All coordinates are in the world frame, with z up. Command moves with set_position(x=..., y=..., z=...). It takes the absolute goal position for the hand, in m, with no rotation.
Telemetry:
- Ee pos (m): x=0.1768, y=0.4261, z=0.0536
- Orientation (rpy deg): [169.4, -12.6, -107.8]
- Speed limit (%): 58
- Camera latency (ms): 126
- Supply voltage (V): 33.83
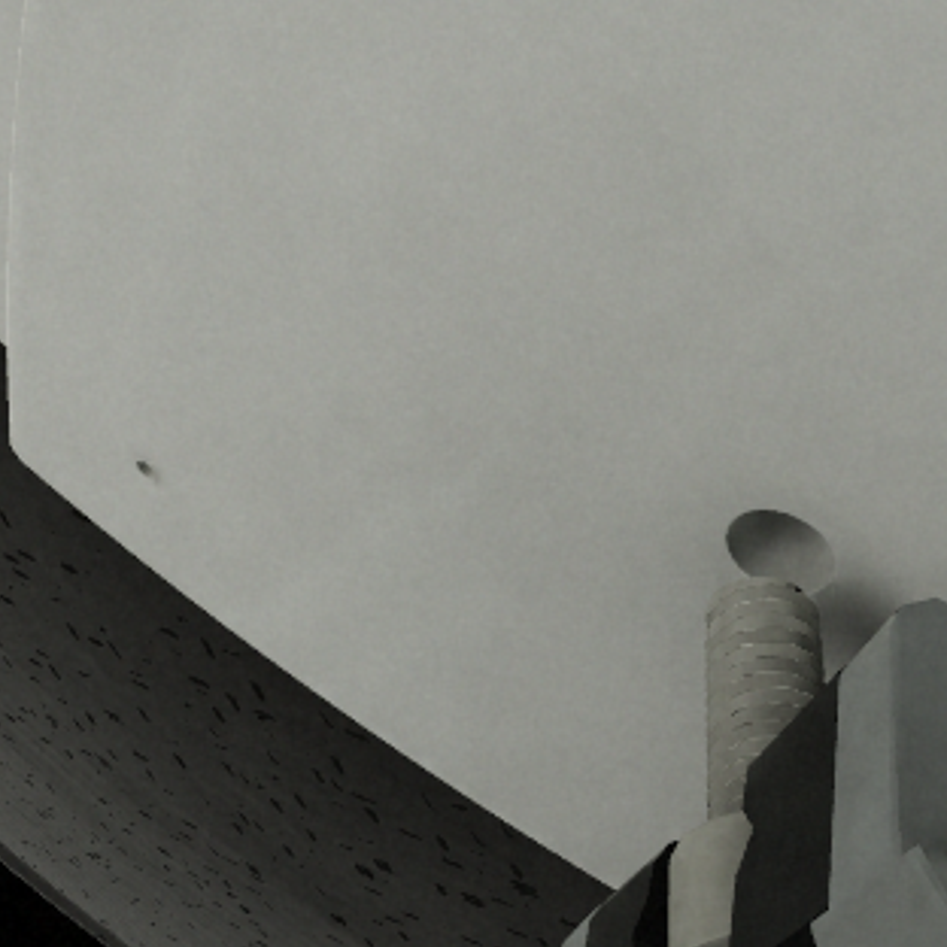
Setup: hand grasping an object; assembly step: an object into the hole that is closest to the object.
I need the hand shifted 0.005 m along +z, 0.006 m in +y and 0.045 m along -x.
set_position(x=0.1318, y=0.4321, z=0.0586)
